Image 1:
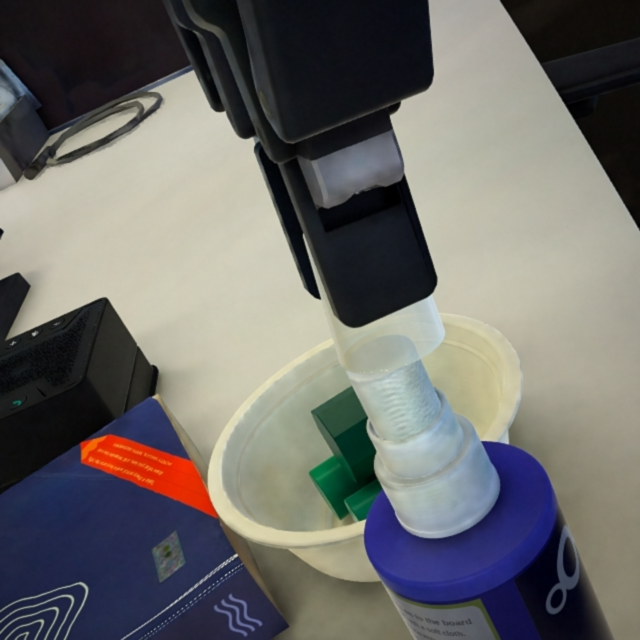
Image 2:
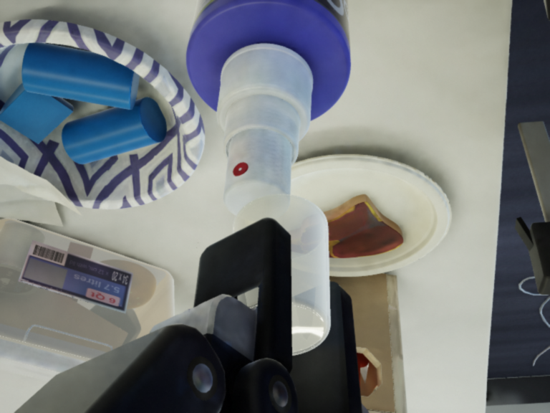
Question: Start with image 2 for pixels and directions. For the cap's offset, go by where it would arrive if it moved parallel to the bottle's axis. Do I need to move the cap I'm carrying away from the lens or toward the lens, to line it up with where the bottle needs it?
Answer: I need to move it toward the lens.
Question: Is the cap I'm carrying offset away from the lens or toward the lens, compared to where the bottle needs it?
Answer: It's offset away from the lens.
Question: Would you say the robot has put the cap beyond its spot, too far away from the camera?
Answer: Yes
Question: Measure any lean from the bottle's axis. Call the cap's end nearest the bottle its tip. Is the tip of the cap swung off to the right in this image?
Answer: No.
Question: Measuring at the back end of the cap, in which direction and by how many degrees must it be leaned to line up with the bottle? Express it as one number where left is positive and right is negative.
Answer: +3°
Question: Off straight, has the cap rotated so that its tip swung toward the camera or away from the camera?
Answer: Away from the camera
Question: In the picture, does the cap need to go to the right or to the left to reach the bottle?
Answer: It needs to go to the left.
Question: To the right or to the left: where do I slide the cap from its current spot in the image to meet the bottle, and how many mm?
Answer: To the left, 7 mm
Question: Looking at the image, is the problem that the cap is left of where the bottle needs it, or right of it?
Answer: It's right of it.
